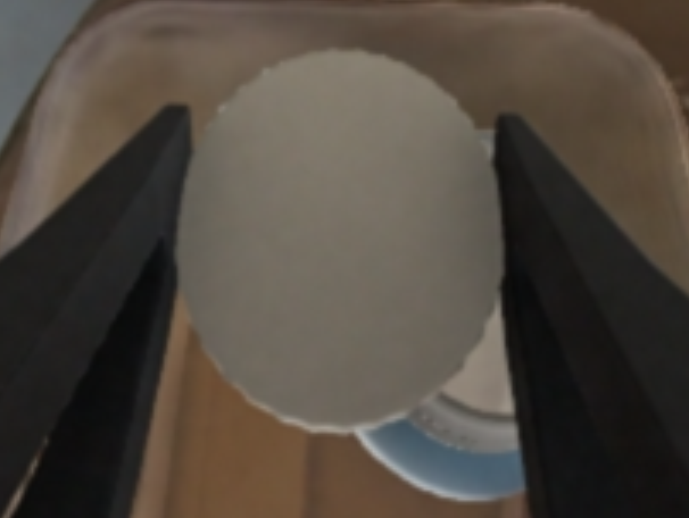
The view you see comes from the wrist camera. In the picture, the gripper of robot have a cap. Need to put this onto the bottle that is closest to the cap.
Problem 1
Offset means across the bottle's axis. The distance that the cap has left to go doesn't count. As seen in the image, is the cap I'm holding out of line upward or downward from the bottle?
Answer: upward
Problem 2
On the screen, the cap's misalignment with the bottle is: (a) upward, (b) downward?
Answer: (a) upward
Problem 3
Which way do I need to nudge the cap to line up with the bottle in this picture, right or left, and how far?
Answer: Right, 20.7 mm
